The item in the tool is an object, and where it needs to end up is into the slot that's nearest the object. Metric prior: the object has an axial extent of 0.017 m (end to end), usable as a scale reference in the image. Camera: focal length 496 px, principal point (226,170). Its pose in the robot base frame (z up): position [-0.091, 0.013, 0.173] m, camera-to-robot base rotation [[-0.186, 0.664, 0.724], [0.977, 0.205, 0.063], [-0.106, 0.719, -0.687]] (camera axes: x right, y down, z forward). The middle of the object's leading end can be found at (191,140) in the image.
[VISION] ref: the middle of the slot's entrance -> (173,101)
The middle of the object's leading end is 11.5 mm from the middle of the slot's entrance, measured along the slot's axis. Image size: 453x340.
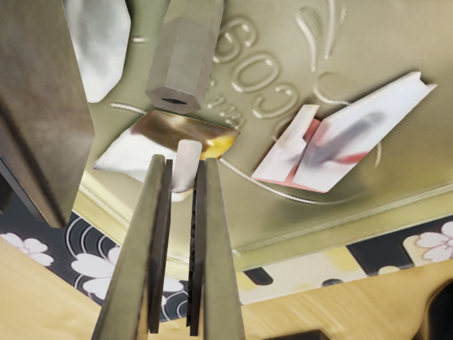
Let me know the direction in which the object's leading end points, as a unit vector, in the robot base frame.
[-0.48, 0.00, -0.88]

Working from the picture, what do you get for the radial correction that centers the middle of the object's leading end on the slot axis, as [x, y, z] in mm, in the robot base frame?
[0.4, -7.9, -0.2]

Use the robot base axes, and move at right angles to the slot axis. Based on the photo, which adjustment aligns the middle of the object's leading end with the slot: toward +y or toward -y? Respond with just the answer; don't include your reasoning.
-y

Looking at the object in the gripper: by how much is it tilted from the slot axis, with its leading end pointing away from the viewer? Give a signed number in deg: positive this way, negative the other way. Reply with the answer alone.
-3

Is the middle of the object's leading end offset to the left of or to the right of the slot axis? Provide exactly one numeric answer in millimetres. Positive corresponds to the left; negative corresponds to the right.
-7.9

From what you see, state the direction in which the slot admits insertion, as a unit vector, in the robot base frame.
[-0.43, 0.00, -0.90]

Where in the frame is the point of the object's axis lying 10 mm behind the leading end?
(184,171)

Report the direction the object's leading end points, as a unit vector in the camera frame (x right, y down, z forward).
[0.18, -0.95, 0.25]

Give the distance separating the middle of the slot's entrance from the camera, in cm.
15.6 cm

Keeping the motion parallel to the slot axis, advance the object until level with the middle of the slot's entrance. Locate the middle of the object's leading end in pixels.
(198,106)
